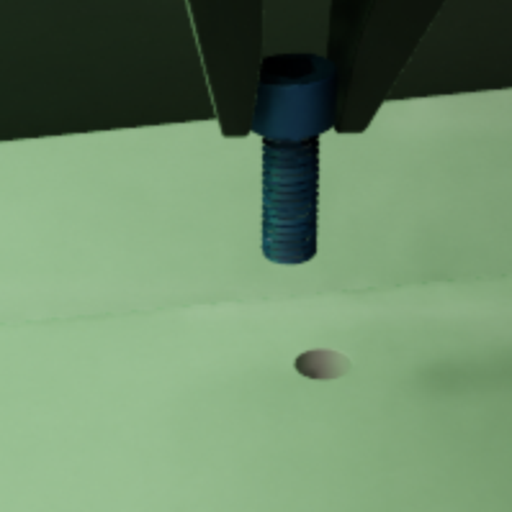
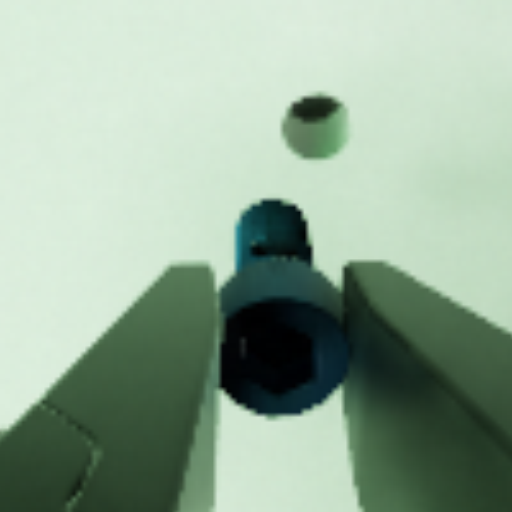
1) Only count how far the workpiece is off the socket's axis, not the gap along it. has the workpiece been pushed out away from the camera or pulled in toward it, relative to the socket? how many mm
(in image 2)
pushed out away from the camera, 2.6 mm
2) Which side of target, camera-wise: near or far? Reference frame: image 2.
Far.
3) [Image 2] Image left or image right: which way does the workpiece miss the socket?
Image left
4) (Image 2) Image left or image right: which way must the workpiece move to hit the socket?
Image right
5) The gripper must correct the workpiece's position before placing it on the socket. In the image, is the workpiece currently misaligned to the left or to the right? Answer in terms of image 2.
To the left
